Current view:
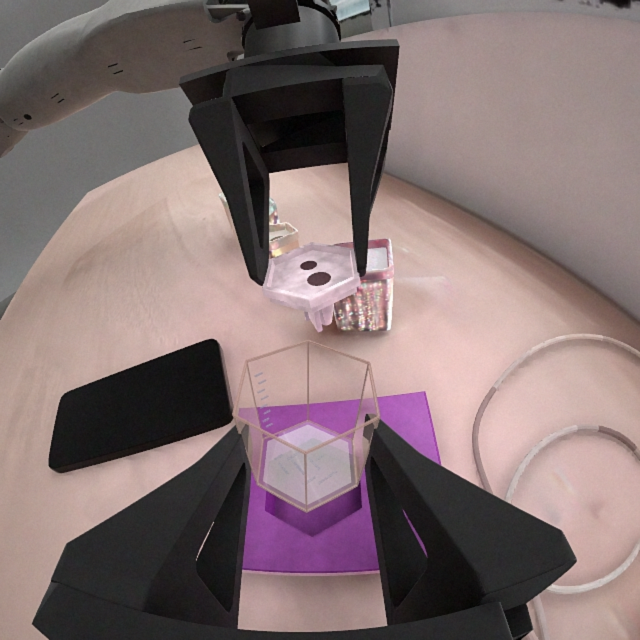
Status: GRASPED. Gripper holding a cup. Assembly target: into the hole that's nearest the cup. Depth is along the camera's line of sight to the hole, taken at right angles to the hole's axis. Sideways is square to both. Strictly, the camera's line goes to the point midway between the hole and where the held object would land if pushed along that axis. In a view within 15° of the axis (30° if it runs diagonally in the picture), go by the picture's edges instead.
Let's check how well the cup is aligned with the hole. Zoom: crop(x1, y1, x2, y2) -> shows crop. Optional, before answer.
crop(220, 350, 460, 590)
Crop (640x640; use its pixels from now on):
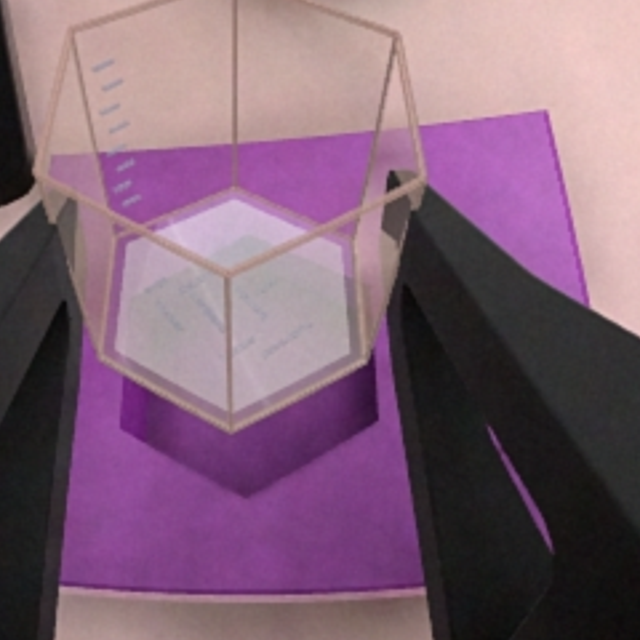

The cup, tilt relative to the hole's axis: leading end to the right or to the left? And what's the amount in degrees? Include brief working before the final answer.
Leading end at (233, 301)
30 mm back along its center line: (232, 175)
If it were straight, that would be at (187, 208)
The difference has a component of 55.8 px to the right
At about 8.16 px/mm, that's 55.8 / 8.16 = 6.8 mm
Its tail end leans asin(6.8 / 30) = 13° that way, so its leading end points to the left
Answer: Left, 13°

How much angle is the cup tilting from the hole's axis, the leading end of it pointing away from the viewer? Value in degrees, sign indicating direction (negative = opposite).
-4

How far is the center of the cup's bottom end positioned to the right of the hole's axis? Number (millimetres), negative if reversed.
+2.4

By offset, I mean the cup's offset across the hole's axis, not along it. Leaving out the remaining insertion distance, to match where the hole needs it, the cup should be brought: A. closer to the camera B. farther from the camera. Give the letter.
A
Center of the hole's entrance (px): (246, 359)
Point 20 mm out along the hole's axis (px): (221, 314)
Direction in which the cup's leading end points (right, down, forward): [-0.02, 0.83, 0.55]
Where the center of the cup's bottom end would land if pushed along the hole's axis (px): (247, 329)
